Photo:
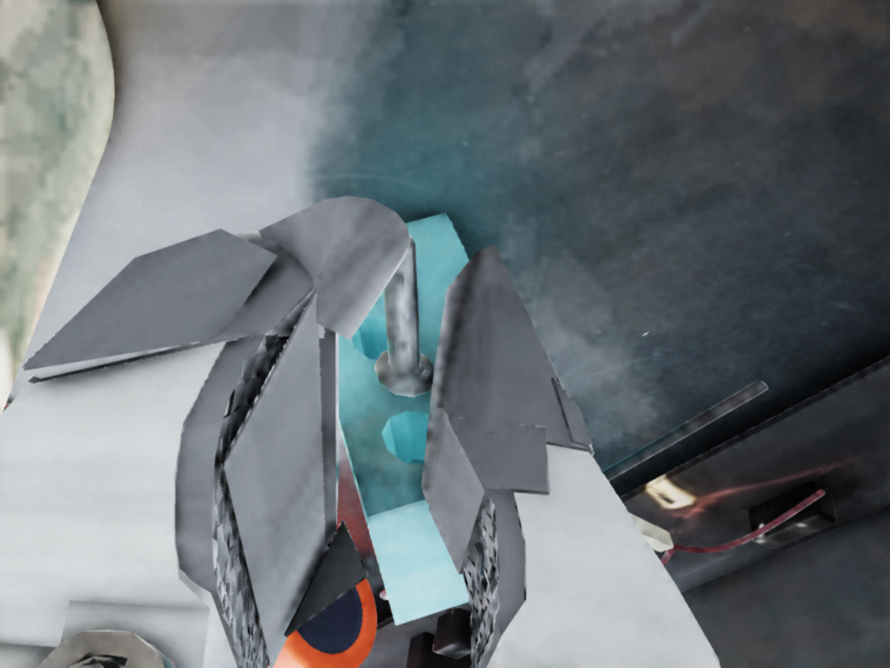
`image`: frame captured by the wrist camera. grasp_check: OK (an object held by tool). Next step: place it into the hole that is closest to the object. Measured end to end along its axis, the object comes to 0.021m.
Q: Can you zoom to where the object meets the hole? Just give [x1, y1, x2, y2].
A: [280, 200, 620, 540]
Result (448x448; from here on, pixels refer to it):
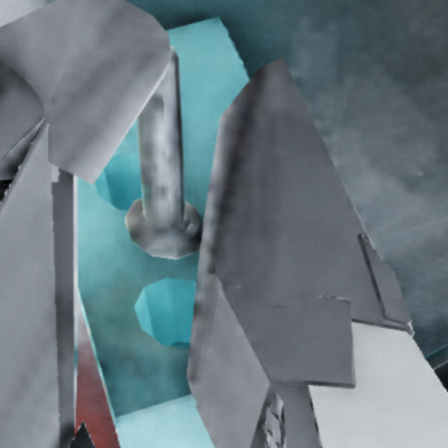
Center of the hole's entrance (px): [178, 312]
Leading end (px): [165, 232]
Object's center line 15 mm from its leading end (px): [158, 108]
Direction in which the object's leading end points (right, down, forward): [0.01, 0.75, 0.66]
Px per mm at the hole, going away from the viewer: 8.0
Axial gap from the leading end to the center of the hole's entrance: 13.6 mm
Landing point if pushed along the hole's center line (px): [178, 312]
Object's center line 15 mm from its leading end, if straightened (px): [147, 126]
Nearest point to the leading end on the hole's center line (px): [165, 232]

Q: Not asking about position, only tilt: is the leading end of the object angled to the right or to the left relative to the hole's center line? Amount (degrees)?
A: Left, 4 deg

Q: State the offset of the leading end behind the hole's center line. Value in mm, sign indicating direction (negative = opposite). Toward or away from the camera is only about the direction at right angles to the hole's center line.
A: -0.1

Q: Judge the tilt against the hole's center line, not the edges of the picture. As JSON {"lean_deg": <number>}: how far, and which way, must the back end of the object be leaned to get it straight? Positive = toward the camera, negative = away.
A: {"lean_deg": 8}

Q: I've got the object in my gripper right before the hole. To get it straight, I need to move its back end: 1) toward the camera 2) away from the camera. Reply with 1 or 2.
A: 1
